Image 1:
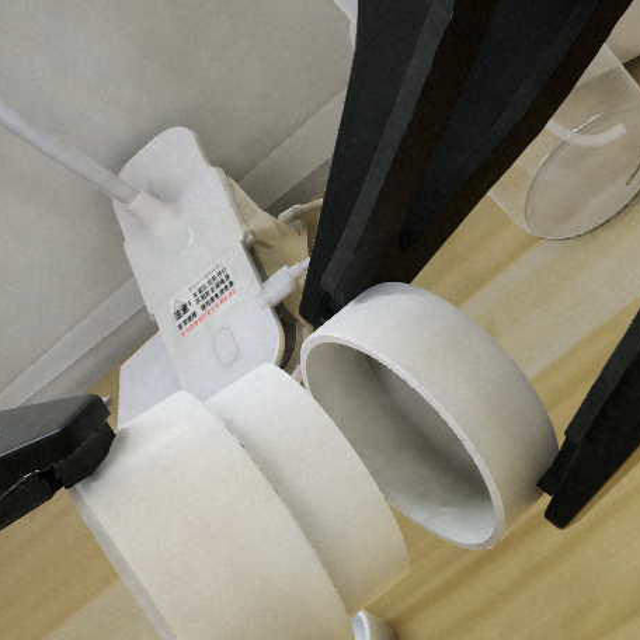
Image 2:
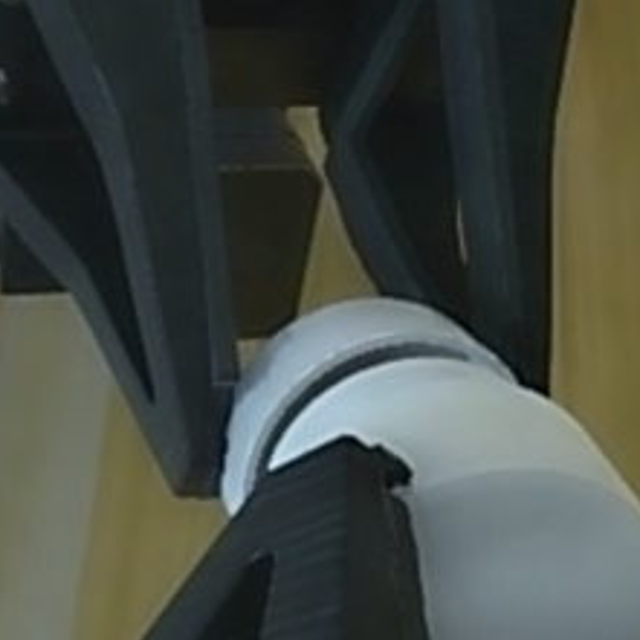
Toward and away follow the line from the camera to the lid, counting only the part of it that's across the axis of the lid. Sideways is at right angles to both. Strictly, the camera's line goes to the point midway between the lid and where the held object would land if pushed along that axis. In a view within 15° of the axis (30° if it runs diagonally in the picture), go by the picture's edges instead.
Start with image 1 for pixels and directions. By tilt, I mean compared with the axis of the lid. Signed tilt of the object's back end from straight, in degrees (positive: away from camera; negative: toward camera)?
+6°
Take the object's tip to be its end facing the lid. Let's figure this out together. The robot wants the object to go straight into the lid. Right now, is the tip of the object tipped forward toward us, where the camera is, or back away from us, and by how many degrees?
Forward toward us, 6 degrees.
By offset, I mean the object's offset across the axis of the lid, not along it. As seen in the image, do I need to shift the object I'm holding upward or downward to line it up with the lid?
downward
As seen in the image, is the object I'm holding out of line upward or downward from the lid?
upward
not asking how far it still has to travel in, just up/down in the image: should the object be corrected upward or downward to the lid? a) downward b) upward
a
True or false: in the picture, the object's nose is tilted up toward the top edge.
False
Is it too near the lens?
Yes
